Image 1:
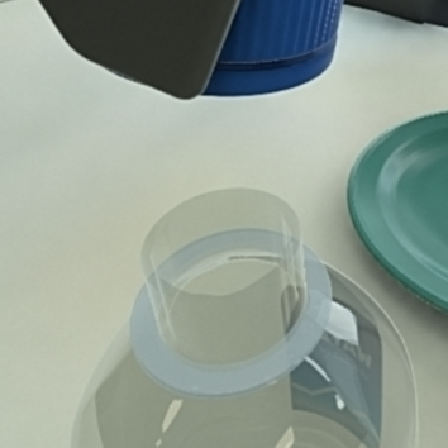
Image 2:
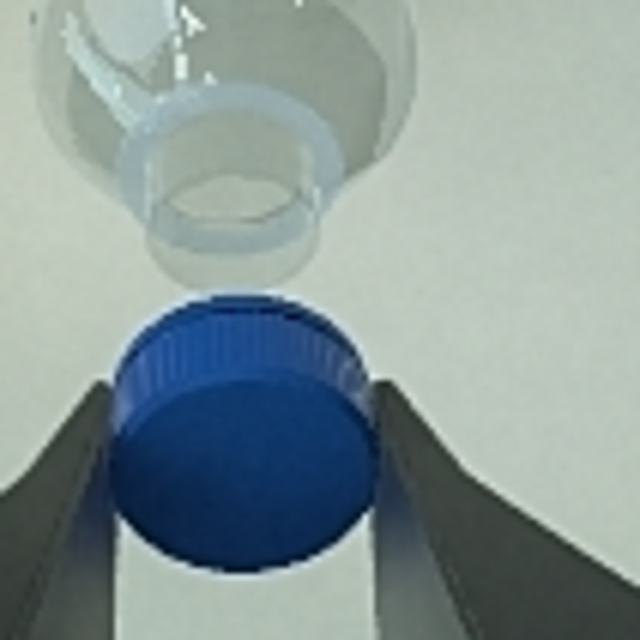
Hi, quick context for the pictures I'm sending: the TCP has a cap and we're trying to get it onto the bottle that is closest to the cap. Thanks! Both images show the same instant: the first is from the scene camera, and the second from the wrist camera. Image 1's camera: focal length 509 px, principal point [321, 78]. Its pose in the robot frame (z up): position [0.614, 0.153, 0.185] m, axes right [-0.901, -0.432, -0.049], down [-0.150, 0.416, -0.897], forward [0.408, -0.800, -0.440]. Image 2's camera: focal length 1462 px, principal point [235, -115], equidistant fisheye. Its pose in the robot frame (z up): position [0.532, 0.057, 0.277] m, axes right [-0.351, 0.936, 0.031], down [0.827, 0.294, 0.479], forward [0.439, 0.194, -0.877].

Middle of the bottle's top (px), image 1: [222, 237]
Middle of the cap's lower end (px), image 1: [212, 35]
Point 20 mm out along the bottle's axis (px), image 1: [202, 124]
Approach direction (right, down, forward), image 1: [0.05, 0.90, 0.44]
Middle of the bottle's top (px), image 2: [233, 234]
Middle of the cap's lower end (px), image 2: [240, 400]
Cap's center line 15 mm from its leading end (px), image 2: [245, 480]
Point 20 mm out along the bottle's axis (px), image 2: [238, 341]
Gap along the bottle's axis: 32.7 mm
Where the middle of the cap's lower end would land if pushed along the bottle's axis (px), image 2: [232, 216]
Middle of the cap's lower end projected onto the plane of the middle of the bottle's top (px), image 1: [243, 237]

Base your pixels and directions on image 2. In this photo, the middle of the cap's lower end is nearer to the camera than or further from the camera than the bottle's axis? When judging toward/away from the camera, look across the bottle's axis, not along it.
Nearer

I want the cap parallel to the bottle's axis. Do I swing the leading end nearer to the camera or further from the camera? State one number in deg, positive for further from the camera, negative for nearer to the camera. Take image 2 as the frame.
-12

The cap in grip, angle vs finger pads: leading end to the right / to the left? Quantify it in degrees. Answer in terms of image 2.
Left, 2 degrees
